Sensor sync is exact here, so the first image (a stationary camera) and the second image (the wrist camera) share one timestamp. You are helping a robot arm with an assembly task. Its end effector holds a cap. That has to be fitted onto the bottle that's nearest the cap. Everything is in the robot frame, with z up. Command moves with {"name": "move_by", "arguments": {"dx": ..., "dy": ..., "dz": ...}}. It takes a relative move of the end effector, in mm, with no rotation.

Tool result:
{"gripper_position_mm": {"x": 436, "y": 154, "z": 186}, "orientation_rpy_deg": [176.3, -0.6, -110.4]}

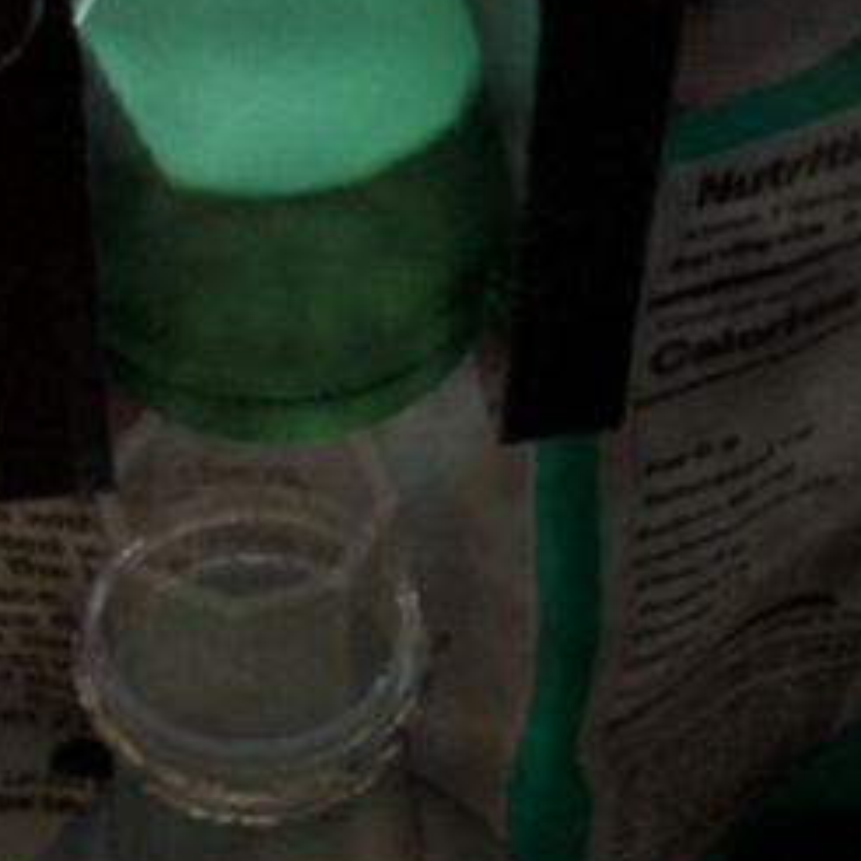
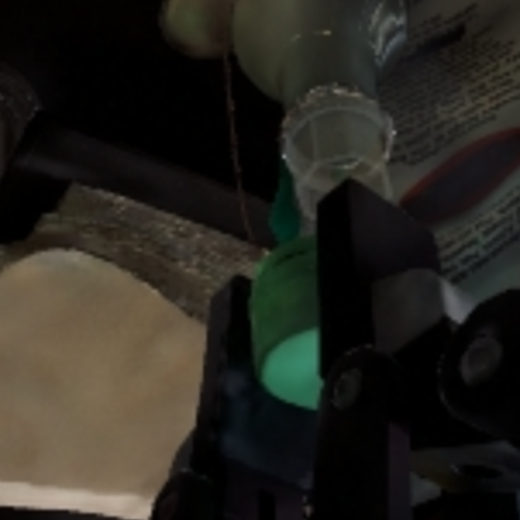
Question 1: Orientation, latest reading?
[176.3, -0.6, -110.4]

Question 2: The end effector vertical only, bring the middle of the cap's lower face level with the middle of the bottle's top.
{"name": "move_by", "arguments": {"dx": 0, "dy": 0, "dz": -28}}

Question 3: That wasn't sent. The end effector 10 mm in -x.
{"name": "move_by", "arguments": {"dx": -10, "dy": 0, "dz": 0}}
